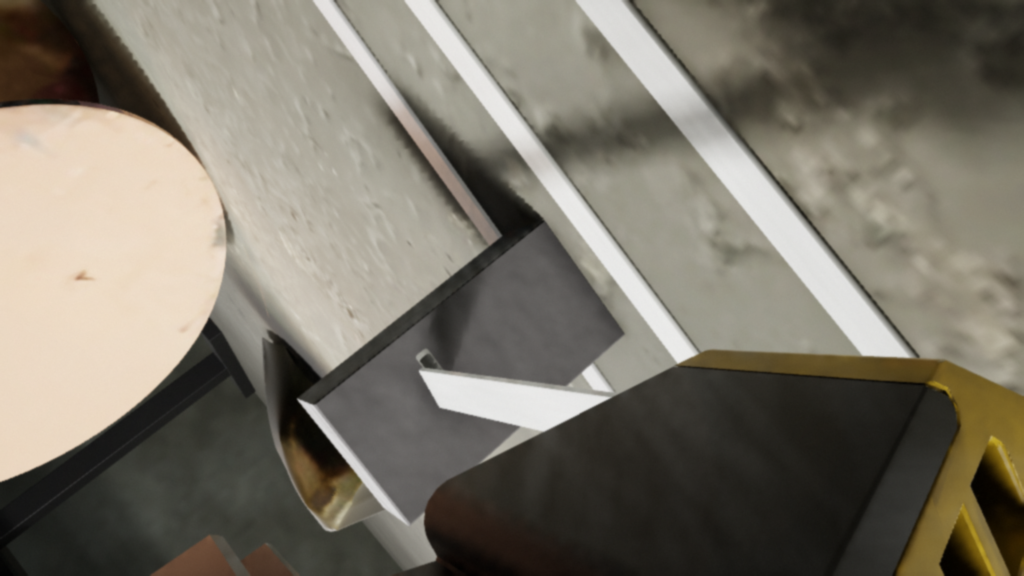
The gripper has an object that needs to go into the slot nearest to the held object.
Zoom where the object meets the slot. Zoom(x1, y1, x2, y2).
zoom(360, 340, 480, 460)
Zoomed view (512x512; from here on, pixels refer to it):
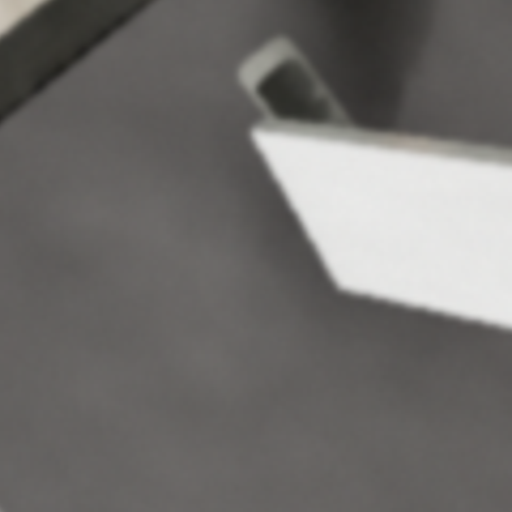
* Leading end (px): (305, 203)
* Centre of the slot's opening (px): (336, 154)
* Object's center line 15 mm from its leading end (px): (381, 217)
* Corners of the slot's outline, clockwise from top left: (251, 86), (292, 53), (420, 221), (380, 255)
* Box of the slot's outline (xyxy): [251, 53, 420, 255]
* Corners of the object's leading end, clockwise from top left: (248, 129), (269, 115), (361, 276), (340, 290)
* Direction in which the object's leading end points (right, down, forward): [-0.44, 0.03, 0.90]
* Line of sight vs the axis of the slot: 16°
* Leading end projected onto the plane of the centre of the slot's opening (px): (290, 200)
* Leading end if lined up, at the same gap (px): (352, 156)
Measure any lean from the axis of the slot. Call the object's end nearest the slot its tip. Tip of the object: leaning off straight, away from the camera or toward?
Toward
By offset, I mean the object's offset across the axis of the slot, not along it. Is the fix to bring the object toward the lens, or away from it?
Away from the lens, 3.1 mm.
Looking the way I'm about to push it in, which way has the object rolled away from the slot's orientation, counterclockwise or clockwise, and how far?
Clockwise, 7°.
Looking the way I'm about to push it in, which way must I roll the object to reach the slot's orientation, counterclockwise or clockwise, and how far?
Counterclockwise, 7°.
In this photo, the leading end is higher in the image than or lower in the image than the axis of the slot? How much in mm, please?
3.9 mm lower
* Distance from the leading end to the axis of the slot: 5.0 mm
